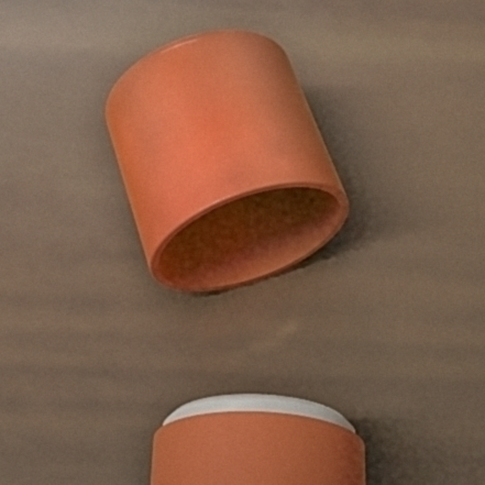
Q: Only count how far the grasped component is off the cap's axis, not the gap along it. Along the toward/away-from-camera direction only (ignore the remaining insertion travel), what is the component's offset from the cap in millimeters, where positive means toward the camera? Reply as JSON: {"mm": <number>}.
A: {"mm": 1}
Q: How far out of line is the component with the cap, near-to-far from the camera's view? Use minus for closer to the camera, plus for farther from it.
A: -1 mm
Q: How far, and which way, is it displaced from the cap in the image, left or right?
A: 6 mm left
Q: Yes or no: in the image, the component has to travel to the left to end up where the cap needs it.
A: No
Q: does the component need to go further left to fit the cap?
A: no
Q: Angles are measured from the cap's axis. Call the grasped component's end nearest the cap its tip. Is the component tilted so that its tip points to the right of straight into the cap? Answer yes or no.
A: yes
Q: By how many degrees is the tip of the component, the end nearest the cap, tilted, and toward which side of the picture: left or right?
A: 19.7° to the right
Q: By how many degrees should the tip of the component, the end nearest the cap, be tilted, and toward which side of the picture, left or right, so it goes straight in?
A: 19.7° to the left
